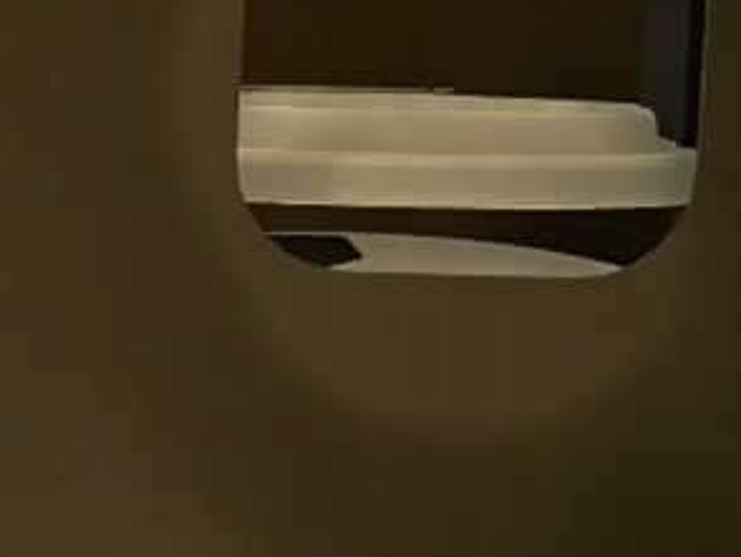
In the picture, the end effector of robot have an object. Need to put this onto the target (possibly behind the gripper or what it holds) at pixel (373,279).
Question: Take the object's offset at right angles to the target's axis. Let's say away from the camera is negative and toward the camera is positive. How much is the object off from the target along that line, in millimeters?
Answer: -3.2 mm
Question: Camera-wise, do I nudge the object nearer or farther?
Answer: nearer
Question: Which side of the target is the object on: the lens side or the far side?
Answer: the far side
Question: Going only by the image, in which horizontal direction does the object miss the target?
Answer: Leftward
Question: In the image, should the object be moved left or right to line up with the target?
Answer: Right
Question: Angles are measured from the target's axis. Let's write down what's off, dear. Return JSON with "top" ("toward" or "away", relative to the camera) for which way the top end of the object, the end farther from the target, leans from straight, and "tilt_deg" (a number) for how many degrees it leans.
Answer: {"top": "away", "tilt_deg": 6.4}
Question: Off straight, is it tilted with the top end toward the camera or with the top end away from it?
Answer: Top away
